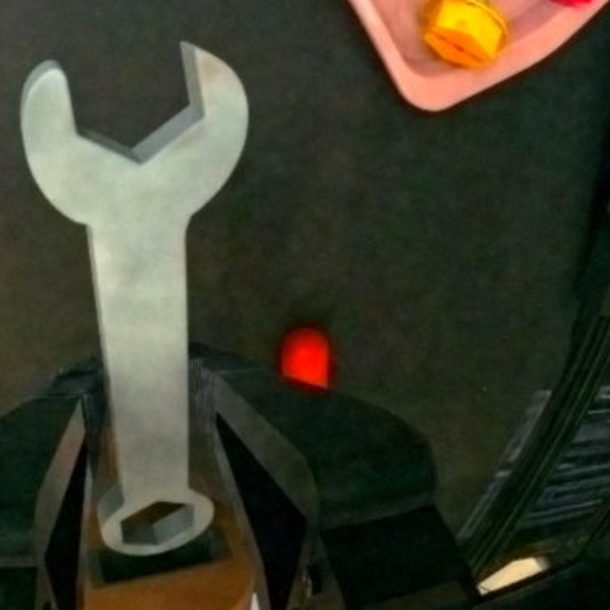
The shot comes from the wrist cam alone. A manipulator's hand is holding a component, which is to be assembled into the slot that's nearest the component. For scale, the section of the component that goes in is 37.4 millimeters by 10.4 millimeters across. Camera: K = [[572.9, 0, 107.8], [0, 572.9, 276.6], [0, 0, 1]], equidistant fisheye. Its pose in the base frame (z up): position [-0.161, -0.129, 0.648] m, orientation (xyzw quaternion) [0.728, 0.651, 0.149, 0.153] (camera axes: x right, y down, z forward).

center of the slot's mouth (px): (159, 556)
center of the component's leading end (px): (157, 541)
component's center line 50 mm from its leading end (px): (151, 455)
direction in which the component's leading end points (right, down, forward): [0.10, 0.84, 0.54]
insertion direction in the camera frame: [0.11, 0.90, 0.42]
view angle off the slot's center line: 37°
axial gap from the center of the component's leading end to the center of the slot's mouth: 3 mm
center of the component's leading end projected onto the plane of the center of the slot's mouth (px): (158, 546)
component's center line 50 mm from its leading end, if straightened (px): (148, 439)
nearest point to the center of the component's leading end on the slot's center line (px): (158, 550)
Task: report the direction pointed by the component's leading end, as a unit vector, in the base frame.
[0.99, 0.00, -0.14]
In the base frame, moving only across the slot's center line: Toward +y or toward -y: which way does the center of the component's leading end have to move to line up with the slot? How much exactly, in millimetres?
0 mm
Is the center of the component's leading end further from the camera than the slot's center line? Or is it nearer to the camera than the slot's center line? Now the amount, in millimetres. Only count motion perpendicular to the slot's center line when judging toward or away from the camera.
further, 4 mm
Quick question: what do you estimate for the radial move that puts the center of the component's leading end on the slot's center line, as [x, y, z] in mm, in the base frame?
[0.0, 0.0, 4.4]
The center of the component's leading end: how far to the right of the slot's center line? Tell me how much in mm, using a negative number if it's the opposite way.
0
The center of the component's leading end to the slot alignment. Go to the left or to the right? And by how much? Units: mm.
0 mm
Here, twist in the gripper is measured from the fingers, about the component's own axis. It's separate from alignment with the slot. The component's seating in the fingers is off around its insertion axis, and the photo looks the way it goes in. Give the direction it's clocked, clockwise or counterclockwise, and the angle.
counterclockwise, 8°
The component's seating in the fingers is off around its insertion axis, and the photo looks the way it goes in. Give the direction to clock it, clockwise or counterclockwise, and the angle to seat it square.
clockwise, 8°
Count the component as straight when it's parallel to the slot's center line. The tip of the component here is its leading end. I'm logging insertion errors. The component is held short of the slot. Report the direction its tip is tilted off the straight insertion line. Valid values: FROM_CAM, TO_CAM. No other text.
FROM_CAM
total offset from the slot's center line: 4 mm
